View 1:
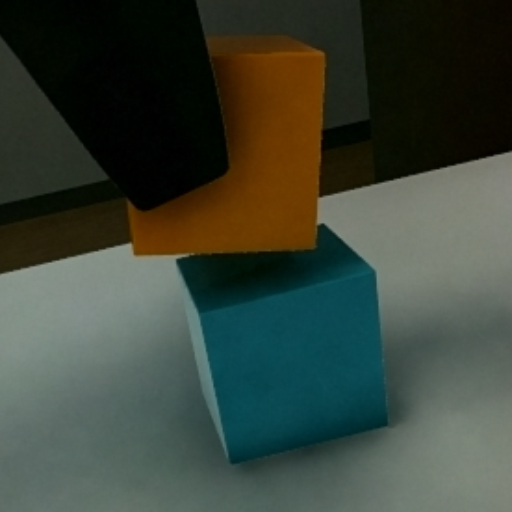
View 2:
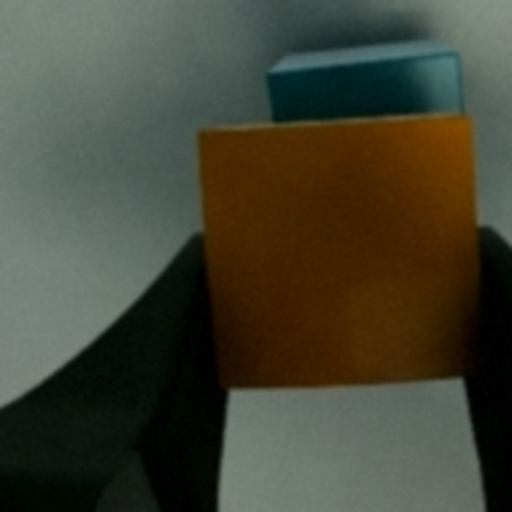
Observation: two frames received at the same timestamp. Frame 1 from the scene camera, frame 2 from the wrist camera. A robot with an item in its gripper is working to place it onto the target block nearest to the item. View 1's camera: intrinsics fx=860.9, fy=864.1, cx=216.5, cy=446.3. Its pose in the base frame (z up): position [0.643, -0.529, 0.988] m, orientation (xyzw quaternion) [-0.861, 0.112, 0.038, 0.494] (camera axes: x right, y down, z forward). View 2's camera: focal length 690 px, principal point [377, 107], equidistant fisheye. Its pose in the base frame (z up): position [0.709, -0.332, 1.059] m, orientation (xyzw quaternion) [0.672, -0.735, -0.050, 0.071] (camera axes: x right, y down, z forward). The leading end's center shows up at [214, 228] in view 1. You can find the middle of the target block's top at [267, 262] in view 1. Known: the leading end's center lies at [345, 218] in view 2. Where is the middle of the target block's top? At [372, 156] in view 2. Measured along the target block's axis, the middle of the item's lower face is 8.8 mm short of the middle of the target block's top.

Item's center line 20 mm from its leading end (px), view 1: [214, 140]
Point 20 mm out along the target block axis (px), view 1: [254, 178]
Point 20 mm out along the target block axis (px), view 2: [376, 183]
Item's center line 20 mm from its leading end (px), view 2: [343, 236]
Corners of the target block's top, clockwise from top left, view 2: [264, 72], [460, 50], [475, 234], [290, 255]
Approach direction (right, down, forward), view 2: [-0.04, -0.17, 0.98]
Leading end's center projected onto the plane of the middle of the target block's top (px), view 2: [346, 205]
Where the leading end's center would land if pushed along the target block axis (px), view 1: [221, 263]

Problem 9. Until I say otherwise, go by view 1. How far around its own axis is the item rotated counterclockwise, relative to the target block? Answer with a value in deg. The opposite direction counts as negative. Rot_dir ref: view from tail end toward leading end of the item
-3

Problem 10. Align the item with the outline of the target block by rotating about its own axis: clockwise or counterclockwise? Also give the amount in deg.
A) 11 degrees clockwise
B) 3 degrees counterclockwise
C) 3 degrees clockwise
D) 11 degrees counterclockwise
B

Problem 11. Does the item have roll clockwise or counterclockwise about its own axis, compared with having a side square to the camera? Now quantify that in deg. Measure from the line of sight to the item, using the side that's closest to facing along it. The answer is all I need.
7 degrees counterclockwise

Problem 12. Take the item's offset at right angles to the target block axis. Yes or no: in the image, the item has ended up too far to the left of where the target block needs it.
Yes

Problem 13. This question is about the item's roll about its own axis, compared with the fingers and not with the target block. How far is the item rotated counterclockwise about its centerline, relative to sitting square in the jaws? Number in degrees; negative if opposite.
3

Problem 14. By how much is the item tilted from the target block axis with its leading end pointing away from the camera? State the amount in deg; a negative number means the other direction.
-1

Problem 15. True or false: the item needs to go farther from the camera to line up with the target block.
False

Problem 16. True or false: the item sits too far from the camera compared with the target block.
True
